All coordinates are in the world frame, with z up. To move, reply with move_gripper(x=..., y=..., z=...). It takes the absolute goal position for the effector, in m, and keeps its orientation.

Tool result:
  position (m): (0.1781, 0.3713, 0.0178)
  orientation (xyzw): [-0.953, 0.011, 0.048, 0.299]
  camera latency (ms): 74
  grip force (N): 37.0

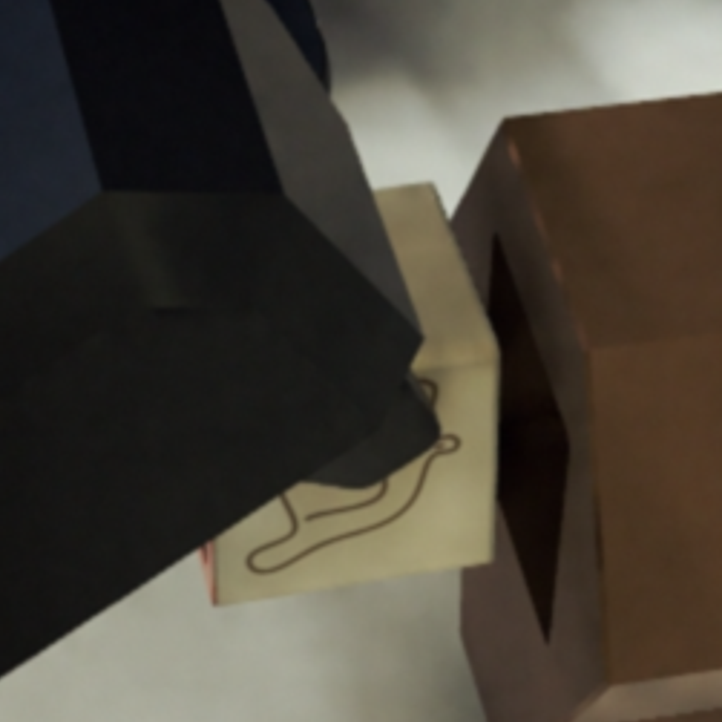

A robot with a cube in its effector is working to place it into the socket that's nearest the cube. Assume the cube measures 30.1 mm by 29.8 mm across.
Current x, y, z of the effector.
(0.1781, 0.3713, 0.0178)
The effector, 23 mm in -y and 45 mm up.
move_gripper(x=0.1781, y=0.3483, z=0.0628)
